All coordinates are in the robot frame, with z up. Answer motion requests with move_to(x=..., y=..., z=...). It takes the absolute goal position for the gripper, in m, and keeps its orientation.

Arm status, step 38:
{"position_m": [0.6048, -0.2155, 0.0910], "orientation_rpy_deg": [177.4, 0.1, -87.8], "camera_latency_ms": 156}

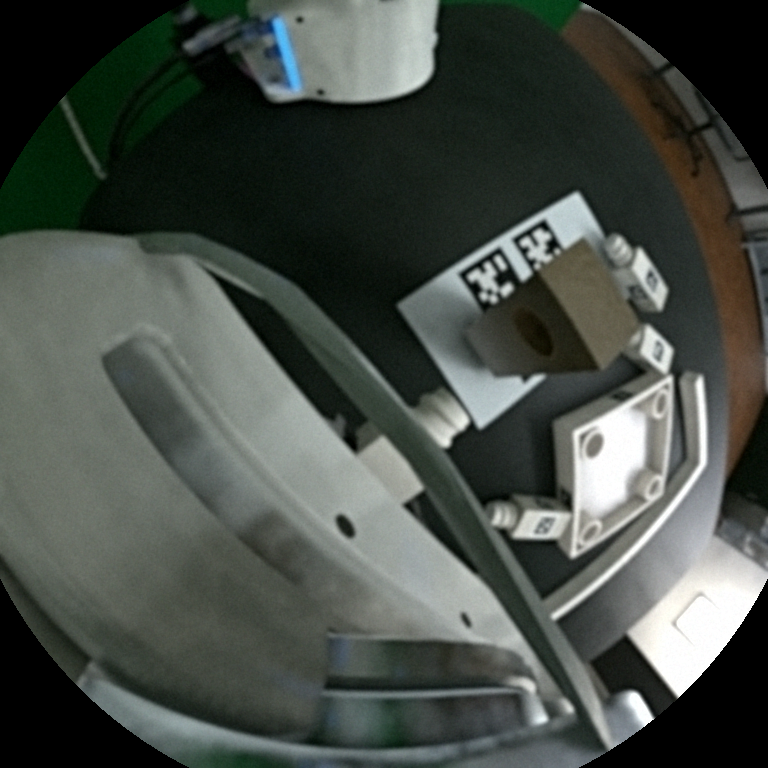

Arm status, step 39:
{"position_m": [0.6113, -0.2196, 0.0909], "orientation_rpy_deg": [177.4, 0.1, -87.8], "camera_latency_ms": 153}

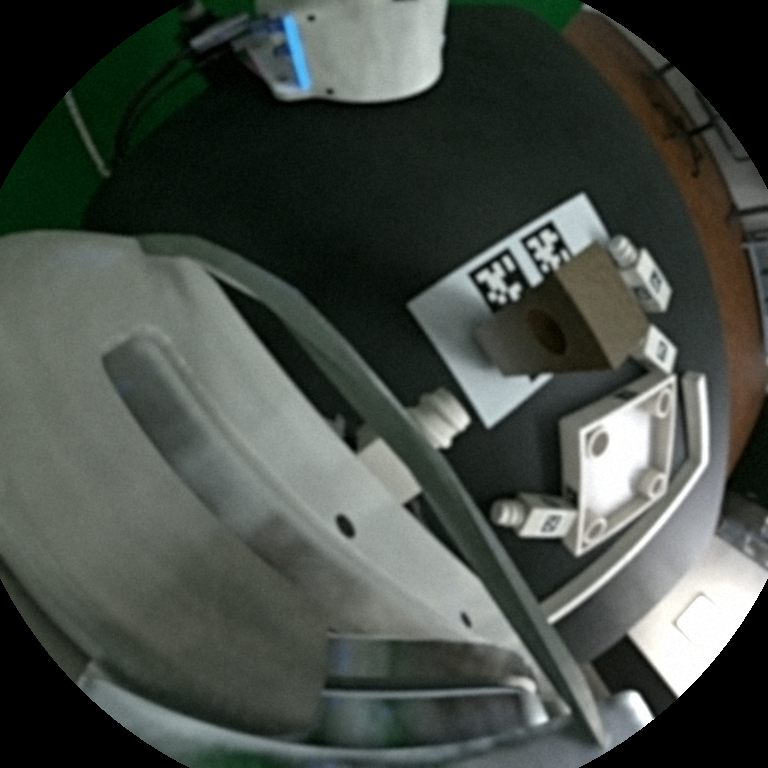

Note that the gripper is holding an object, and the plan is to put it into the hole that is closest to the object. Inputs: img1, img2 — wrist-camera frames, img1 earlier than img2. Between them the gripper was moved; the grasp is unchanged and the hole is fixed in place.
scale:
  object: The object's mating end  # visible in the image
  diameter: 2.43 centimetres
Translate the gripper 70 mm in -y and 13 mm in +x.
move_to(x=0.6243, y=-0.2896, z=0.0909)
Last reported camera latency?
153 ms
